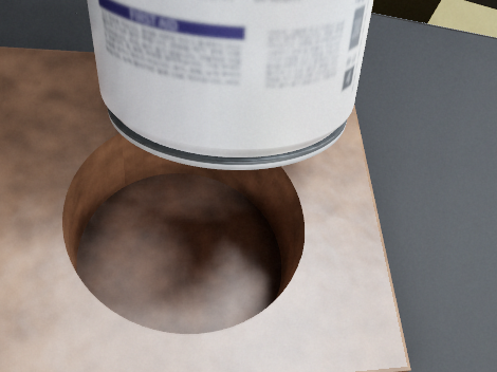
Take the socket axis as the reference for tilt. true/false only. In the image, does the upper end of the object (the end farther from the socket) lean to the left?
true
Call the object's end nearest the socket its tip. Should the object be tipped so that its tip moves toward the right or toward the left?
Its tip should move toward the left.
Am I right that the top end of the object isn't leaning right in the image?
Yes
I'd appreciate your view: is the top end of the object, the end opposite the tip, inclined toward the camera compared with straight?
No
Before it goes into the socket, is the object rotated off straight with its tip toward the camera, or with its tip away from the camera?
It's rotated with its tip toward the camera.
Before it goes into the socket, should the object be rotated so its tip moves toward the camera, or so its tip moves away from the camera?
It should be rotated so its tip moves away from the camera.
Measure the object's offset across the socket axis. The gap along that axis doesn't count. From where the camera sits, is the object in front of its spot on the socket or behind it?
behind
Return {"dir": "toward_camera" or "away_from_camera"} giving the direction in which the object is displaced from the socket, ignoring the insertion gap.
{"dir": "away_from_camera"}
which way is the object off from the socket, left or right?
right
